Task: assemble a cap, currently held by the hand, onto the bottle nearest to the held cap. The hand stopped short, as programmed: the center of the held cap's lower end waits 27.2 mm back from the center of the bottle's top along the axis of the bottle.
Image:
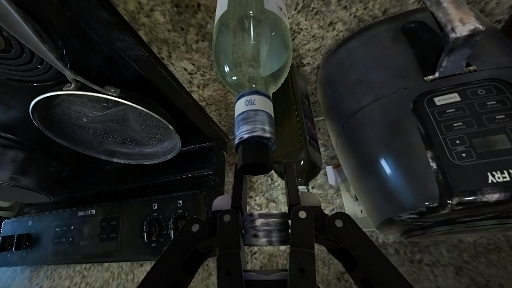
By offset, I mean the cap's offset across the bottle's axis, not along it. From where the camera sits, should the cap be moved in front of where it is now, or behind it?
in front
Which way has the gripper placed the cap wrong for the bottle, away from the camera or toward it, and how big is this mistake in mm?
Away from the camera, 10.4 mm.
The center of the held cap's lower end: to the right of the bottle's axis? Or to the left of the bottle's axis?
right
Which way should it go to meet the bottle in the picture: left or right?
Left
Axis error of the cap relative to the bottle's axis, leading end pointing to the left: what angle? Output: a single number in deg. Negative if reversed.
-1
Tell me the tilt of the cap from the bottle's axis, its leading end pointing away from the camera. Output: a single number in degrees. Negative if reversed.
-4
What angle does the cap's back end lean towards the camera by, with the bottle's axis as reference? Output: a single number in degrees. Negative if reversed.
-4
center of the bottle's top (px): (255, 169)
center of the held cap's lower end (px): (265, 214)
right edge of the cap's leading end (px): (288, 213)
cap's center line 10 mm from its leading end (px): (266, 231)
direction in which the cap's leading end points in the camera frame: [-0.02, -0.89, 0.45]
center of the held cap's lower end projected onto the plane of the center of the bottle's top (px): (263, 174)
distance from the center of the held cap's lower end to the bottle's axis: 1.17 cm
